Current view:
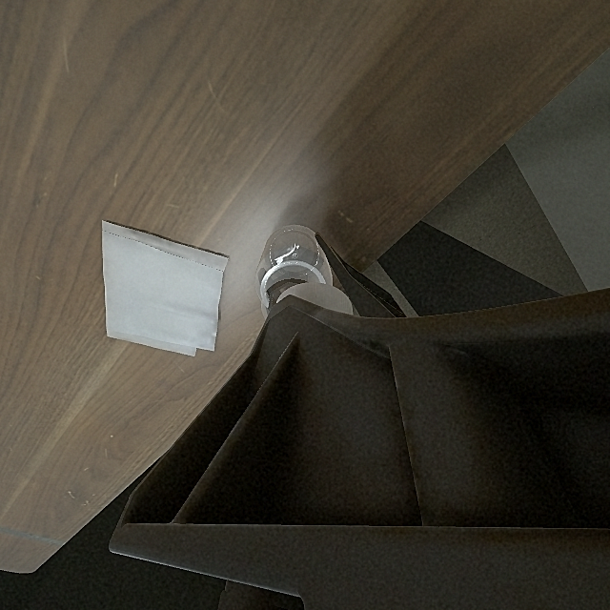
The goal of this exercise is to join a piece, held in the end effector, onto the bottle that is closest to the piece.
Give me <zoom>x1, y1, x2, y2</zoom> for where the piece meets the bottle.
<zoom>220, 220, 370, 370</zoom>
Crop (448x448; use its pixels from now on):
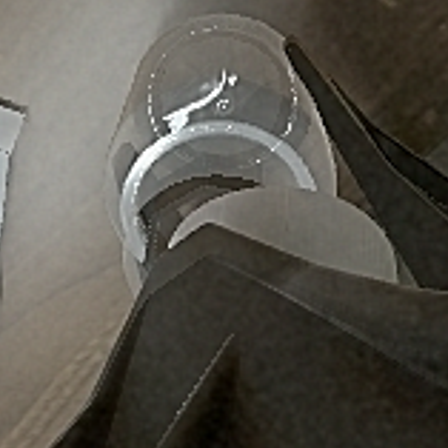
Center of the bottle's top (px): (218, 253)
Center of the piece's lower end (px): (279, 273)
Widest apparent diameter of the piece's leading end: 230 px
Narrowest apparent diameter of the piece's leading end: 160 px
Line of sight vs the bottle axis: 30°
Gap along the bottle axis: 7 mm
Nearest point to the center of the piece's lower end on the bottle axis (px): (217, 276)
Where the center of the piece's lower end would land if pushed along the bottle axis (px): (277, 251)
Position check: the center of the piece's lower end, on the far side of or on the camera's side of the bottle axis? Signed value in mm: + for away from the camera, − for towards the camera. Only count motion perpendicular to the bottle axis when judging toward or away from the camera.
0
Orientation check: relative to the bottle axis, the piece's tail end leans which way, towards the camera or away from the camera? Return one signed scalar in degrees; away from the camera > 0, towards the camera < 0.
14
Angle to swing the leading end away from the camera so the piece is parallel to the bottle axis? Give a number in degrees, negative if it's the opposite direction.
14
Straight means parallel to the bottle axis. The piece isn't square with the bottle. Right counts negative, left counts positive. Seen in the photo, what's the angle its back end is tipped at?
5°
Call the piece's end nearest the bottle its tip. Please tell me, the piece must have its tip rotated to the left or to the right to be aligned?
To the left.
